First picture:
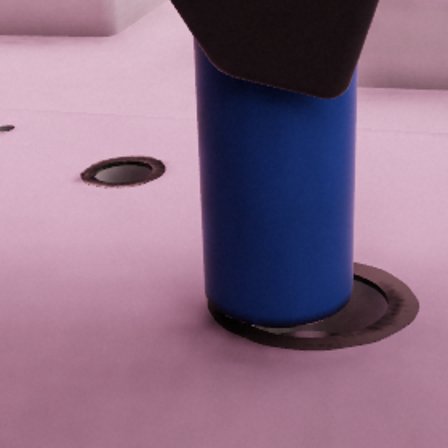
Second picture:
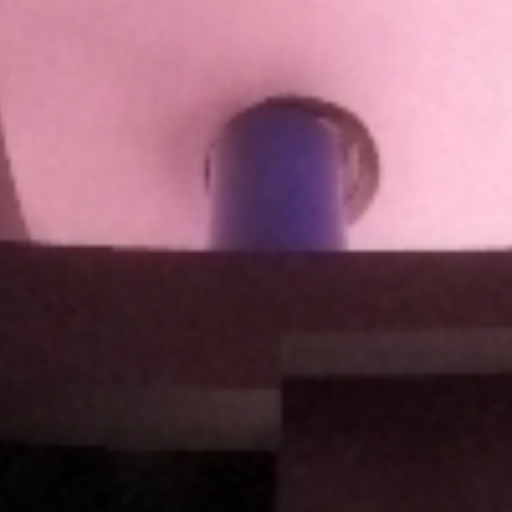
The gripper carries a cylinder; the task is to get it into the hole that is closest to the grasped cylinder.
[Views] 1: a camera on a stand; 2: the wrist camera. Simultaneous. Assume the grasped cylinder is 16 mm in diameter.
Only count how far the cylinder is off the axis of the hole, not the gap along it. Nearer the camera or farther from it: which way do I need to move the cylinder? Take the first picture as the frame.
Farther from it.

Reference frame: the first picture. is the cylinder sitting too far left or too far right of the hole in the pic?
too far left

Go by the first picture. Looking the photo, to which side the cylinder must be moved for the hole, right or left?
Right

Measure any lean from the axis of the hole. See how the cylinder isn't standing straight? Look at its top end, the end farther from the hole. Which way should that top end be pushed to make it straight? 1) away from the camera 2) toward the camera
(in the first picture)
1

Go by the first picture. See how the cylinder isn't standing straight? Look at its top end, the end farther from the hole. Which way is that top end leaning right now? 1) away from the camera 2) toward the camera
2

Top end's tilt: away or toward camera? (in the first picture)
toward
